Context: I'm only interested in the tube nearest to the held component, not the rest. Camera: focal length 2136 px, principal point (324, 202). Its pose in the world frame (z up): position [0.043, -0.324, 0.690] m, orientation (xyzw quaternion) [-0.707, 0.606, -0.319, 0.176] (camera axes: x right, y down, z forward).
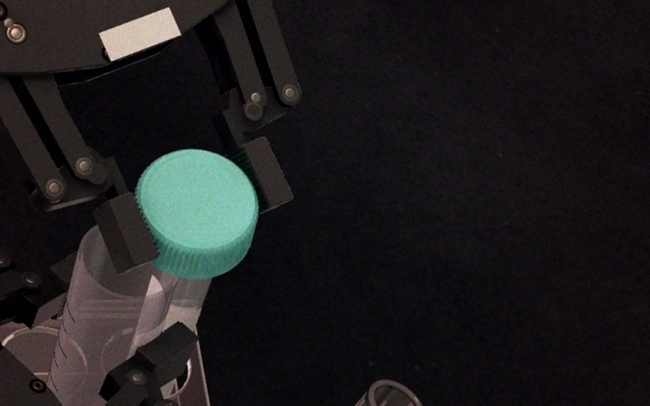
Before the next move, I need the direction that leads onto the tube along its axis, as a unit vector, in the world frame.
[0.00, 0.00, -1.00]

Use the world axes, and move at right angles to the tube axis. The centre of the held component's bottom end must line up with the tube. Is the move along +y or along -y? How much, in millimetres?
14.3 mm +y

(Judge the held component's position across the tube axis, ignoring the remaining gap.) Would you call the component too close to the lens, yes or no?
No

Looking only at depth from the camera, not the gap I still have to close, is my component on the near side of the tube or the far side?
It's on the far side.

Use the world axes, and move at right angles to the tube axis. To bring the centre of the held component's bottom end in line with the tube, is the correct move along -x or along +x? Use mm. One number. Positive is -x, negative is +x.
10.8

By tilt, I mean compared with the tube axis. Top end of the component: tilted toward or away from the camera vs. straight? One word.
toward

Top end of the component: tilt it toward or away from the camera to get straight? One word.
away

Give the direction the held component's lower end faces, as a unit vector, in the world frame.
[0.15, -0.03, -0.99]

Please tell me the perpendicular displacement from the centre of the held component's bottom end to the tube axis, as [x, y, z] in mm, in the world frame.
[-10.8, 14.3, 0.0]

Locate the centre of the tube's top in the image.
(130, 258)

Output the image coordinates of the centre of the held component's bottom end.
(190, 225)

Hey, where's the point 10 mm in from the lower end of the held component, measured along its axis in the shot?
(196, 205)

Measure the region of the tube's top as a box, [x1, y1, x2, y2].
[78, 218, 181, 300]

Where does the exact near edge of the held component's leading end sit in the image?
(175, 277)

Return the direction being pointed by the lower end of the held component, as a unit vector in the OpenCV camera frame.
[-0.20, 0.52, 0.83]

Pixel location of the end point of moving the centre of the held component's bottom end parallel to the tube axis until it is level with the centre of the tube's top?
(186, 238)
